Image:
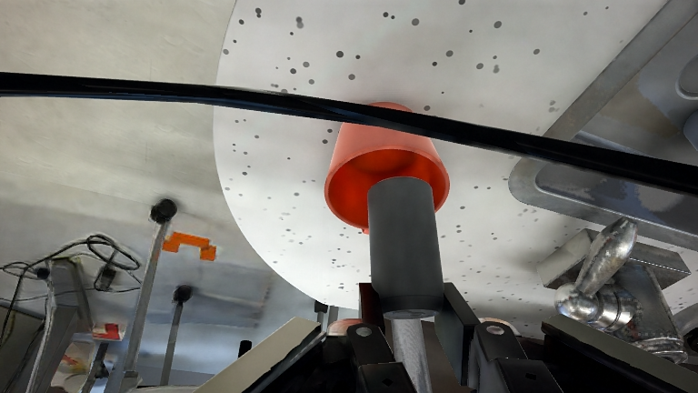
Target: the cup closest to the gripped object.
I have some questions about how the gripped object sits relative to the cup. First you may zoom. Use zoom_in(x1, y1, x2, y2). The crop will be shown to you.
zoom_in(200, 43, 550, 393)
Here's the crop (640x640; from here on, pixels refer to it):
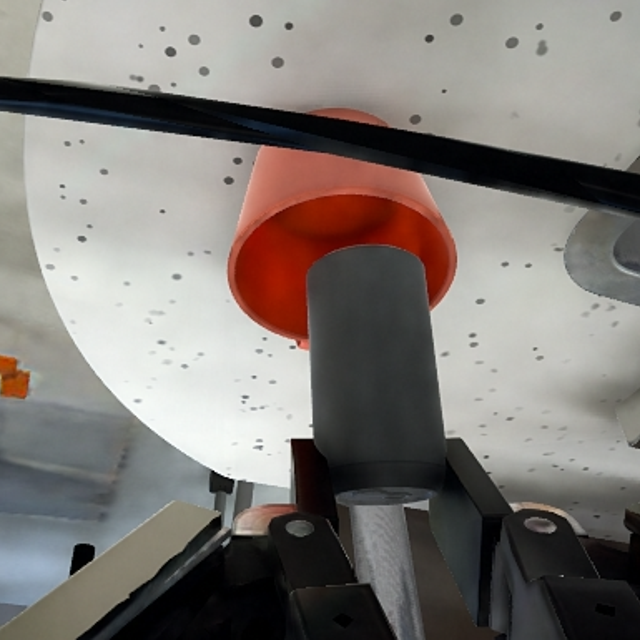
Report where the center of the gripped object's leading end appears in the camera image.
[364, 267]
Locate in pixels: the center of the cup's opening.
[341, 276]
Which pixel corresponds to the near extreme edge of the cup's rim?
[331, 196]
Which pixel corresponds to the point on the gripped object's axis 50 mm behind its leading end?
[382, 481]
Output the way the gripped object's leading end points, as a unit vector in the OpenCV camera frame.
[-0.02, -0.90, 0.43]
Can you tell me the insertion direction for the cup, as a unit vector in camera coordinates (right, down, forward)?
[-0.01, -0.74, 0.67]
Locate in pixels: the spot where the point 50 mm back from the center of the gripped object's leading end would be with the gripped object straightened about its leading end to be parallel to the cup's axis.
[388, 456]
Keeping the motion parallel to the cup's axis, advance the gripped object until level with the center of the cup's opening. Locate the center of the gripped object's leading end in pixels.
[362, 252]
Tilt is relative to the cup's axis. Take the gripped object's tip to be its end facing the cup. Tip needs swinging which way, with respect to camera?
Away from the camera.
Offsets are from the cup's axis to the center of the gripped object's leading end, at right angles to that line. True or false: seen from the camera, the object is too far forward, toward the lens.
True
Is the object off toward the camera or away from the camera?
toward the camera
